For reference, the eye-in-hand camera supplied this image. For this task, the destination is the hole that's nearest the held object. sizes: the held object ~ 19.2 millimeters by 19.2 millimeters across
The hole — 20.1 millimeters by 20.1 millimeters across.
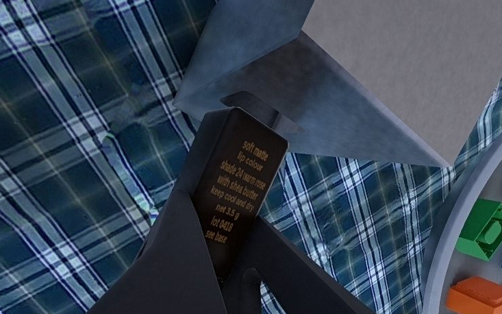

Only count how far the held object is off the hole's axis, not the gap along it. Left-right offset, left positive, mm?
2.0 mm
